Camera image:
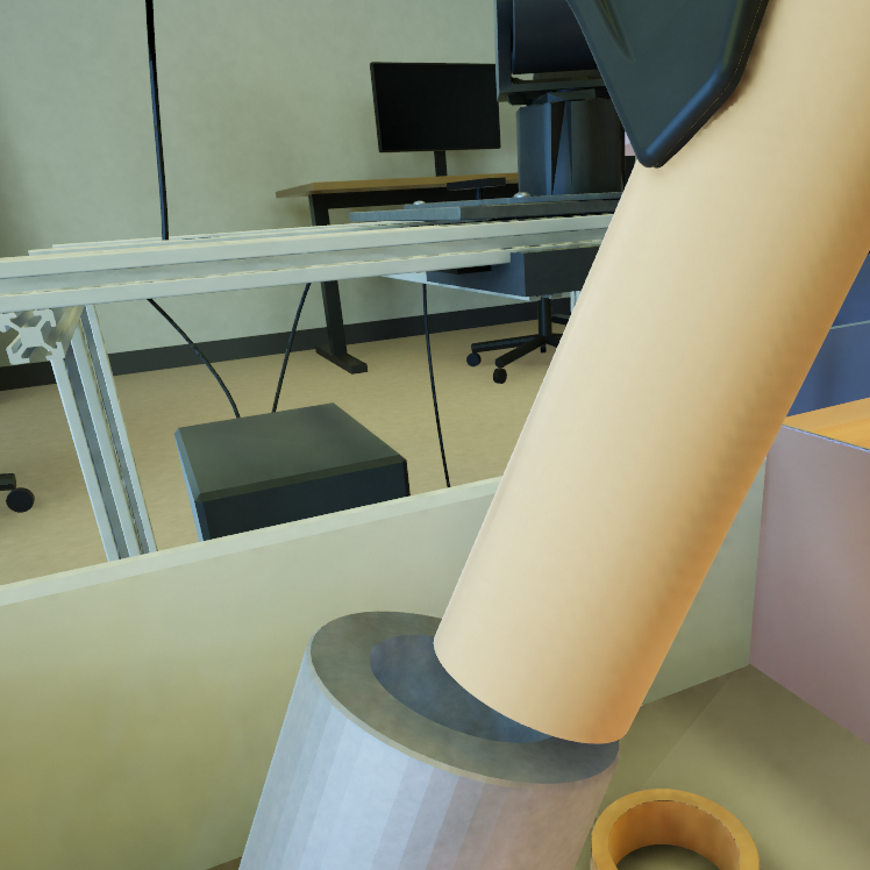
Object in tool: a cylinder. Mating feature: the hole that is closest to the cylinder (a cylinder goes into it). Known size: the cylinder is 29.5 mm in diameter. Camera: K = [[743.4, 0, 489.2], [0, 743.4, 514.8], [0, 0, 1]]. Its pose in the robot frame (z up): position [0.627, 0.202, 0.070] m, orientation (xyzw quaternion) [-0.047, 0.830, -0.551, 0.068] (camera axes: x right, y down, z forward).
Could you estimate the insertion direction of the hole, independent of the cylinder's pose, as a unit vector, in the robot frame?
[0.35, 0.23, -0.91]

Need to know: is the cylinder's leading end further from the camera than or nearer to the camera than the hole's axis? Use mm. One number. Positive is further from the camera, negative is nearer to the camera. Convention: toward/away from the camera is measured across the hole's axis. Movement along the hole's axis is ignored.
-5.3

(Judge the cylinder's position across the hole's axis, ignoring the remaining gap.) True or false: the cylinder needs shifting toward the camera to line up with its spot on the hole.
False

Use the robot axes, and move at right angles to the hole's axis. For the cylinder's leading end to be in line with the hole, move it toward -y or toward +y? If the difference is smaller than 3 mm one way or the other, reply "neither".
-y

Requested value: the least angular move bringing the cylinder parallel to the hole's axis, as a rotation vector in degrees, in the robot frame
[0, 4, 1]
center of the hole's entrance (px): [468, 683]
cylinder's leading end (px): [531, 677]
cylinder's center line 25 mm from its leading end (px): [605, 517]
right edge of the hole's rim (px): [564, 720]
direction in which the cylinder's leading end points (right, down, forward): [-0.38, 0.90, 0.21]
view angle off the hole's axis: 66 deg
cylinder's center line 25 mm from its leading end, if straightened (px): [593, 512]
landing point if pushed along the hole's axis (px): [516, 718]
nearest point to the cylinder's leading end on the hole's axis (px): [482, 644]
